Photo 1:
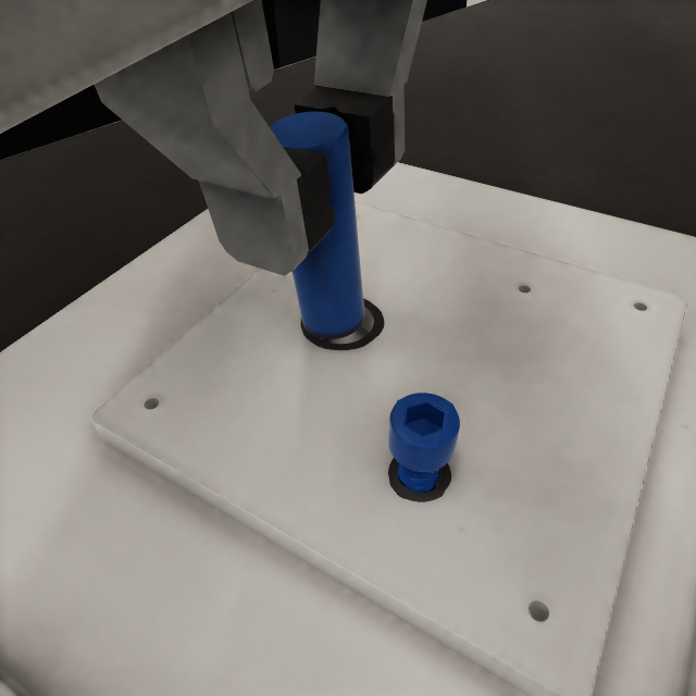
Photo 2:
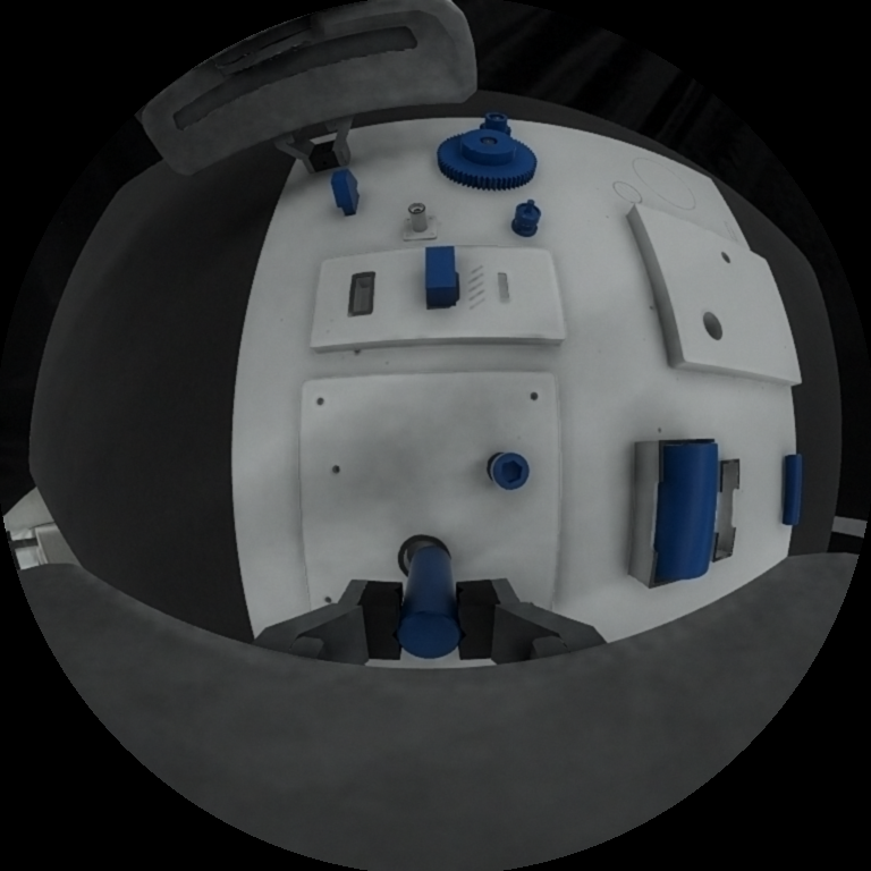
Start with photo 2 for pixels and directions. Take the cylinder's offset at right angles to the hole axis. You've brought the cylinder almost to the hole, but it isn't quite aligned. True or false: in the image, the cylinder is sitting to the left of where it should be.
False
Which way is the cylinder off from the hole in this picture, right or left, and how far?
Right, 3.1 mm
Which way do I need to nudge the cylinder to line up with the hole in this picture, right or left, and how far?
Left, 3.1 mm
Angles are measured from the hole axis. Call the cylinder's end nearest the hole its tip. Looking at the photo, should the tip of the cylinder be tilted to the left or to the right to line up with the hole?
To the right.
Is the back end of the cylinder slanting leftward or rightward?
It slants rightward.
